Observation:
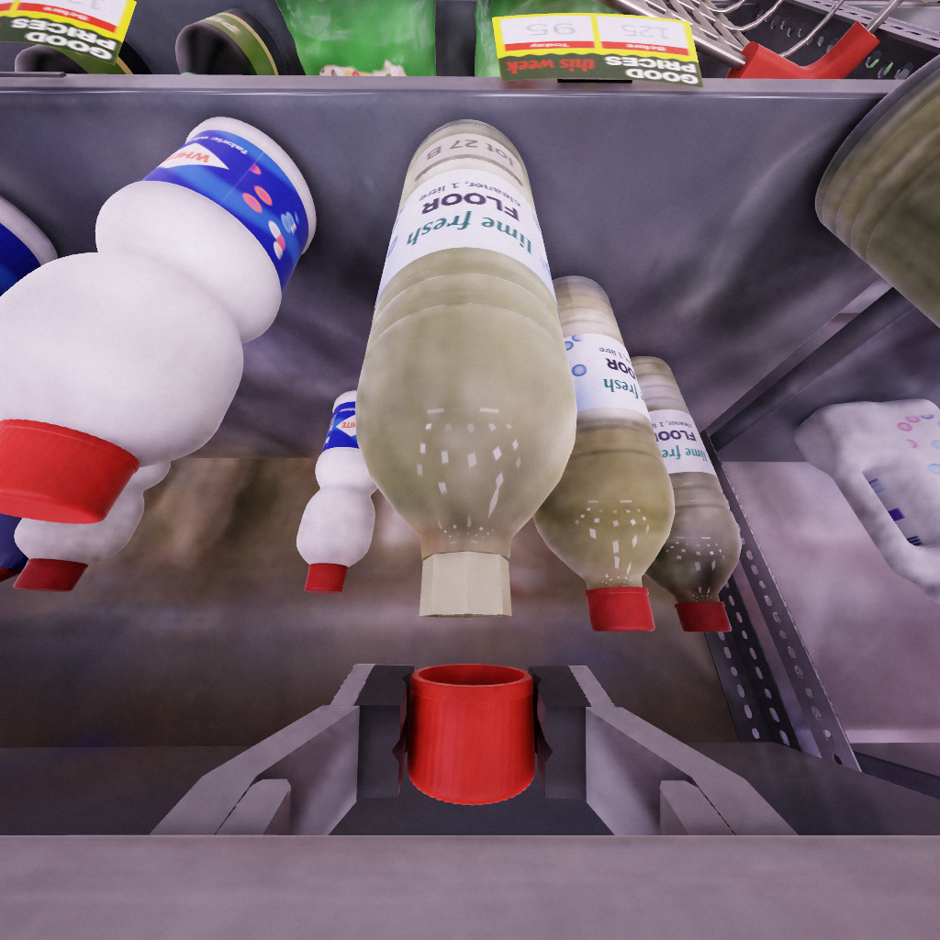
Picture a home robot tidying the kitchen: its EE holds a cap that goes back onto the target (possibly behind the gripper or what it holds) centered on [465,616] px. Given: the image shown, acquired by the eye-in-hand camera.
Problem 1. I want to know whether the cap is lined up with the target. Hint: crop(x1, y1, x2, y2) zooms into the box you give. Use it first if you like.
crop(380, 570, 610, 800)
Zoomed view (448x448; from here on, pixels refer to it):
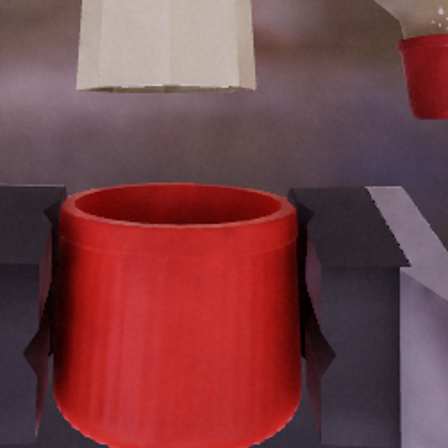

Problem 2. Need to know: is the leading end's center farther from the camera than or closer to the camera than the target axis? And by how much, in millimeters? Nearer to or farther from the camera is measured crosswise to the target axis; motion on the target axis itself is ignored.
Unclear from this view: somewhere between 11 mm closer and 9 mm farther. I'd look again from closer, or from another side.

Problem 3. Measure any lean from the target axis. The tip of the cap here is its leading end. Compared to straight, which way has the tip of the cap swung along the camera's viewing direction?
Toward the camera

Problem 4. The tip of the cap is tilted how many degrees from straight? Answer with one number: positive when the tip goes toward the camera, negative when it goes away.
+4°

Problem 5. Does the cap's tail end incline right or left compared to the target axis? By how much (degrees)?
1° left
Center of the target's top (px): (165, 90)
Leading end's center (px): (177, 201)
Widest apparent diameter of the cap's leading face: 240 px
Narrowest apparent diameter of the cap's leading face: 46 px
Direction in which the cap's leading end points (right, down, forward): [0.01, -0.91, 0.42]
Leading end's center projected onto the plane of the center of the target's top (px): (177, 90)
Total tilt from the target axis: 4°
